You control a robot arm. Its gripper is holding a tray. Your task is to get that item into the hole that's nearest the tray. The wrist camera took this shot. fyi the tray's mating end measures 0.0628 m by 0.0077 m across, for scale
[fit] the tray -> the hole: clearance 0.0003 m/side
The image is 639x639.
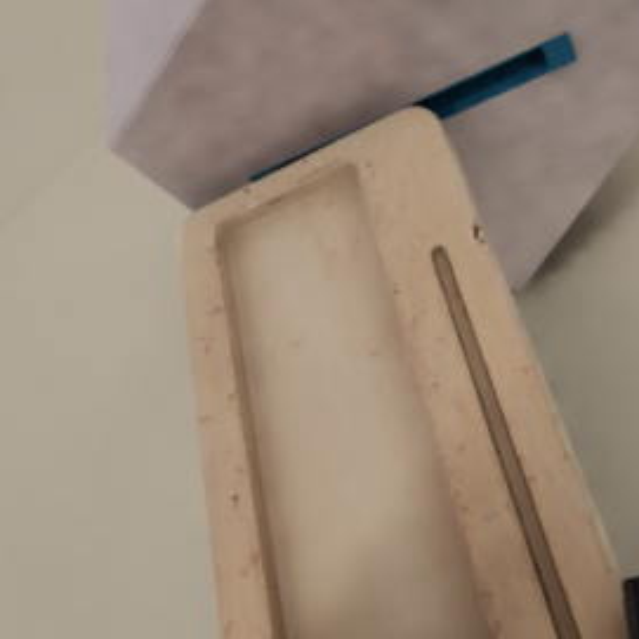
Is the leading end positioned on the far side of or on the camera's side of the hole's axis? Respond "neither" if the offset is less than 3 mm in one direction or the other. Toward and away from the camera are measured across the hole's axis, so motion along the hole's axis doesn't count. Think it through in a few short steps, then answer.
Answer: Leading end at (303, 169), hole at (406, 121)
Gap along the axis ≈ 4.4 mm
Pushed straight in, it lands at (300, 153)
Its miss has a component of 4.2 px away from the camera
Scale that way ≈ 2.84 px/mm
Offset = 4.2 / 2.84 = 1.5 mm
Answer: neither
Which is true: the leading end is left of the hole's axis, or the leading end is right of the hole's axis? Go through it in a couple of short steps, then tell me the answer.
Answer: Leading end at (303, 169), hole at (406, 121)
Gap along the axis ≈ 4.4 mm
Pushed straight in, it lands at (300, 153)
Its miss has a component of 111.3 px left
Scale that way ≈ 4.6 px/mm
Offset = 111.3 / 4.6 = 24.2 mm
Answer: Left
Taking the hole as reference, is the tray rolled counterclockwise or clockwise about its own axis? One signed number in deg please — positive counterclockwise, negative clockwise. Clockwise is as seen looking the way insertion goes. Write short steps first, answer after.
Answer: Across its leading end, its midline runs from (193, 222) to (422, 110)
Matched to the hole, that would run from (192, 221) to (423, 111)
So it's rolled about 1° counterclockwise
Answer: +1
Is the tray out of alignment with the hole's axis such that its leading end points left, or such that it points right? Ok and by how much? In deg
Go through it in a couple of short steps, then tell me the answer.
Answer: Leading end at (303, 169)
50 mm back along its center line: (355, 389)
If it were straight, that would be at (347, 390)
The difference has a component of 7.8 px right
At about 5.61 px/mm, that's 7.8 / 5.61 = 1.4 mm
Its rear end leans asin(1.4 / 50) = 2° that way, so its leading end points left
Answer: Left, 2°
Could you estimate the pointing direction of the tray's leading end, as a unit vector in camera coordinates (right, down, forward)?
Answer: [-0.21, -0.80, 0.56]
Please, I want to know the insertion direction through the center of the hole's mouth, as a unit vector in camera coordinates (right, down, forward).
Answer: [-0.18, -0.80, 0.57]
